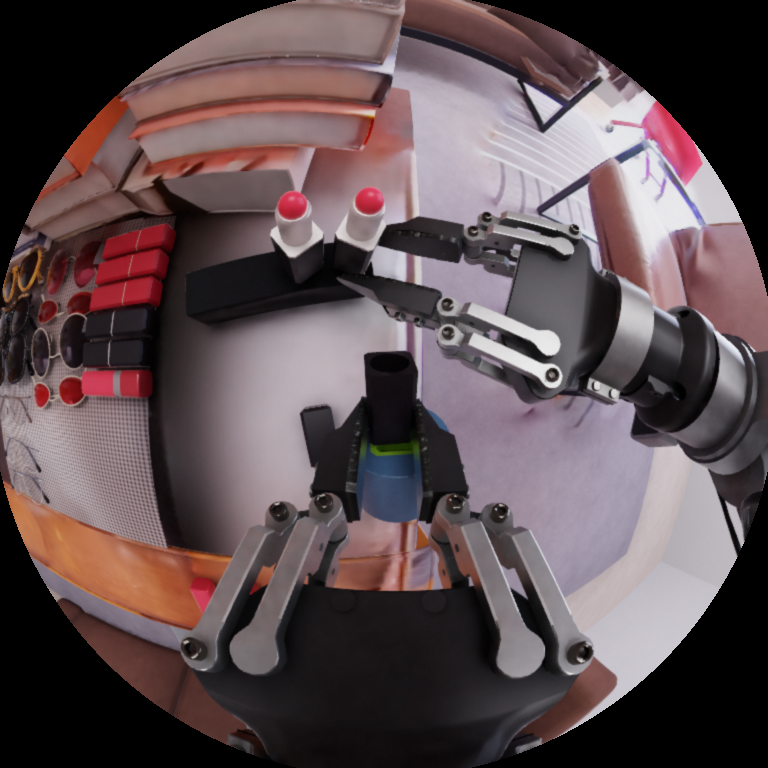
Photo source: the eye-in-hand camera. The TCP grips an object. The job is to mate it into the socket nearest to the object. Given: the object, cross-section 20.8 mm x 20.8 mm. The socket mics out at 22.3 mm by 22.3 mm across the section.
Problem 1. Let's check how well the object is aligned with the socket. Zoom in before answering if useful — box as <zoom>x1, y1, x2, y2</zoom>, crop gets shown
<zoom>300, 340, 450, 490</zoom>
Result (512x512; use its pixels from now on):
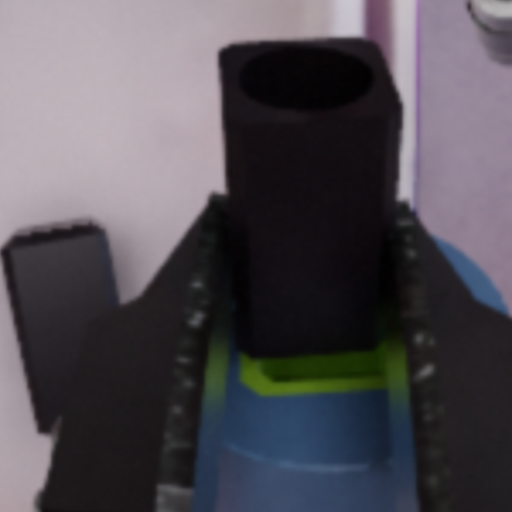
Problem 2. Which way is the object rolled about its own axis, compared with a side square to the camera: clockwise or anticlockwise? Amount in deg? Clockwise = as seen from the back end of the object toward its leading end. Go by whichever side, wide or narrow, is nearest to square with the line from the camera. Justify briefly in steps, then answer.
Across its leading end, its midline runs from (237, 319) to (372, 309)
Square to the camera, that would run from (237, 314) to (373, 314)
So it's rolled about 6° anticlockwise
So: anticlockwise, 6°
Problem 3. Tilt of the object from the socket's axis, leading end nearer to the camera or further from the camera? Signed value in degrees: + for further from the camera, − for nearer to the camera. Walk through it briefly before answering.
Leading end at (305, 314)
30 mm back along its center line: (305, 138)
If it were straight, that would be at (300, 141)
The difference has a component of 2.8 px further from the camera
At about 4.36 px/mm, that's 2.8 / 4.36 = 0.6 mm
Its back end leans asin(0.6 / 30) = 1° that way, so its leading end points nearer to the camera
So: -1
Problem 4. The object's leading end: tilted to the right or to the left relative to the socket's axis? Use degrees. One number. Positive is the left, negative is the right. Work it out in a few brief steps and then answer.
Leading end at (305, 314)
30 mm back along its center line: (305, 138)
If it were straight, that would be at (300, 141)
The difference has a component of 5.2 px to the right
At about 7.96 px/mm, that's 5.2 / 7.96 = 0.7 mm
Its back end leans asin(0.7 / 30) = 1° that way, so its leading end points to the left
So: 1
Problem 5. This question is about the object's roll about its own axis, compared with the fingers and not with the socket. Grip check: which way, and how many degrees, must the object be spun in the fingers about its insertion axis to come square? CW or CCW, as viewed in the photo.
CW 7°
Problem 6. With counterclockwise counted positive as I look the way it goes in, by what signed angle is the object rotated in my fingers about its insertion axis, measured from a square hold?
7°
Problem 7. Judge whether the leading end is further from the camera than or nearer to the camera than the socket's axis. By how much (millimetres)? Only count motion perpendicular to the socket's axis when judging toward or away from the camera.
further, 0.3 mm
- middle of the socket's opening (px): (332, 322)
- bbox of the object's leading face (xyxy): [234, 266, 384, 367]
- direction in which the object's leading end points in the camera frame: [0.01, 0.84, 0.54]
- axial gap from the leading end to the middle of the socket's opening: 1.5 mm
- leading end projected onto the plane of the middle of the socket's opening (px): (306, 321)
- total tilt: 2°
